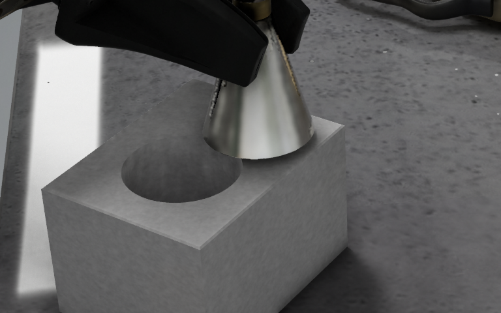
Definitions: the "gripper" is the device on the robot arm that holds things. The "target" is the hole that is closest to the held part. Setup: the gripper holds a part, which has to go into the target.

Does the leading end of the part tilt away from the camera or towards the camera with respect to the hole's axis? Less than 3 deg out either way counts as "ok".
ok
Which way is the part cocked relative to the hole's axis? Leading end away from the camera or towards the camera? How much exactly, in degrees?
Towards, 1 deg
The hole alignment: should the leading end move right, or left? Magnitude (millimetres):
Left, 29 mm
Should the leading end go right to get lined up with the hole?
No
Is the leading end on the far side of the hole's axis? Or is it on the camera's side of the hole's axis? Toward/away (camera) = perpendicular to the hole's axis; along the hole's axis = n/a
Far side
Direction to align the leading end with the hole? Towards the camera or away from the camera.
Towards
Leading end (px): [258, 129]
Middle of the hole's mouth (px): [181, 168]
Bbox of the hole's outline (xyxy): [121, 135, 242, 202]
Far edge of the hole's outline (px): [180, 135]
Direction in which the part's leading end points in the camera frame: [0.05, 0.85, 0.53]
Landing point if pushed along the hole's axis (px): [258, 135]
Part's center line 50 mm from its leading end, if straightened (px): [251, 9]
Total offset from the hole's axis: 34 mm
